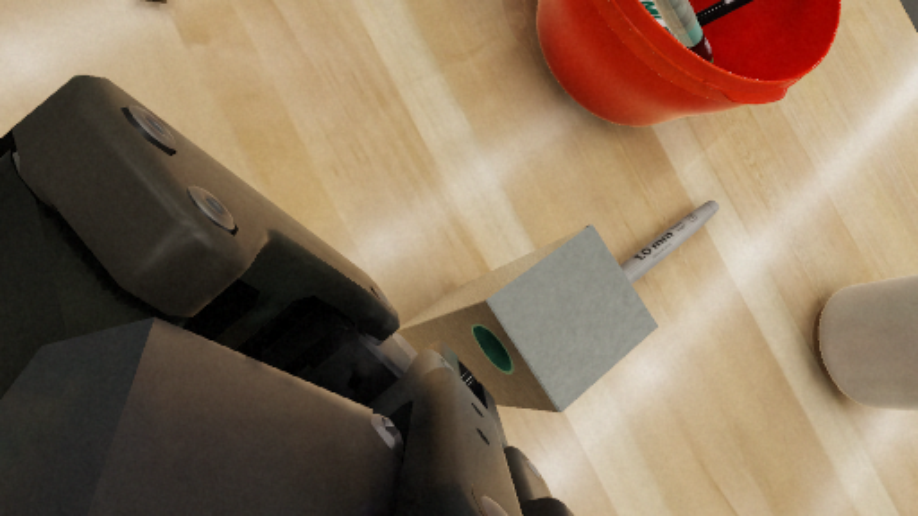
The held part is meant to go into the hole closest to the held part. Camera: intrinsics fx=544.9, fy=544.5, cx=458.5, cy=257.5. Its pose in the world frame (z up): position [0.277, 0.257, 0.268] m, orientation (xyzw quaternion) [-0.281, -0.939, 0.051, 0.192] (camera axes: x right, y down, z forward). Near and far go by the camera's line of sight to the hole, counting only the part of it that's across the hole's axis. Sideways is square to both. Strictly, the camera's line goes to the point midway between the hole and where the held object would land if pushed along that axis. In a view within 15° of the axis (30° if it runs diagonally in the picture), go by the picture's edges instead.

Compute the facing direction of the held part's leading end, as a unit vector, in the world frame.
[-0.99, -0.12, 0.00]

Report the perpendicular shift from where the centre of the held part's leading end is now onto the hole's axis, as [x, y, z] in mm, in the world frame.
[0.0, -0.4, -0.1]

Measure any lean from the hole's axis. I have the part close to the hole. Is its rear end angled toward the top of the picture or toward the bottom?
Bottom

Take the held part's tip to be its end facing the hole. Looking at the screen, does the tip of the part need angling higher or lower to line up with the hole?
Lower

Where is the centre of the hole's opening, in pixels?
[491, 347]

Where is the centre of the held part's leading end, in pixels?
[463, 371]

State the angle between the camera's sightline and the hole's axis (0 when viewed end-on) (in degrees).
69.7

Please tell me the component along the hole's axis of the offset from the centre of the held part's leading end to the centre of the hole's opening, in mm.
11

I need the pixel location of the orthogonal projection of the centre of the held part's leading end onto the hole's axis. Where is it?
[462, 370]

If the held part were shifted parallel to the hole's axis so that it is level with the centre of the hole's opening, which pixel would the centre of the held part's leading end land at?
[492, 349]
